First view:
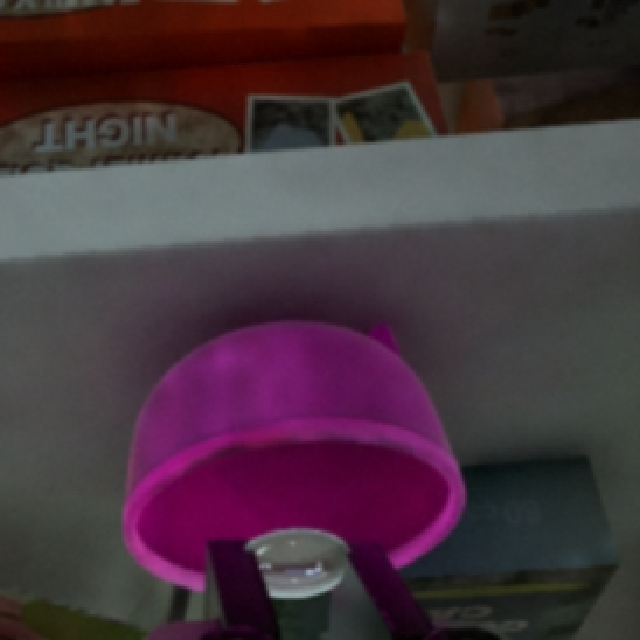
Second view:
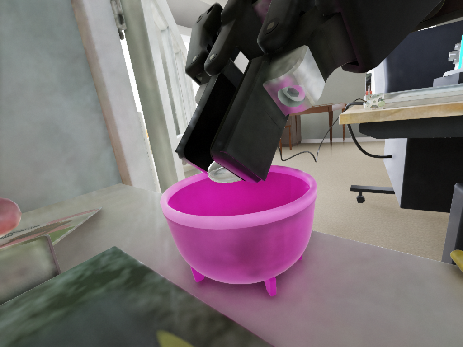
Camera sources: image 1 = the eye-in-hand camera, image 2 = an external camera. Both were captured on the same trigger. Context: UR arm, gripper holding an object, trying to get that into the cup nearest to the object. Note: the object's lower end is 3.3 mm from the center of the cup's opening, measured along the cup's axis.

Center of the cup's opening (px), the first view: (292, 527)
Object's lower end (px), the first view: (292, 546)
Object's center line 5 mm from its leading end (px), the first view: (294, 573)
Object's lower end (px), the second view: (233, 176)
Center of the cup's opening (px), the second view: (236, 183)
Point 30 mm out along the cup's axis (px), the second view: (226, 104)
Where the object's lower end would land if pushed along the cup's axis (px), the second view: (235, 184)
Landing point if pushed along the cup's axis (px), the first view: (290, 529)
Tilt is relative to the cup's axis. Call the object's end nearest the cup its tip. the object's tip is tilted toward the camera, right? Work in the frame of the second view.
no
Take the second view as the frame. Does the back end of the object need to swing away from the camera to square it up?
Yes
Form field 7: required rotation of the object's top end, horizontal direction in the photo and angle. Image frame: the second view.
Right, 3.2°
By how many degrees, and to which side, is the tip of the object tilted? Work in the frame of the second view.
3.2° to the right
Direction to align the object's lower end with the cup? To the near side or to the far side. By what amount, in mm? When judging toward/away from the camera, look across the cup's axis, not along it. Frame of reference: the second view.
Far side, 0.1 mm
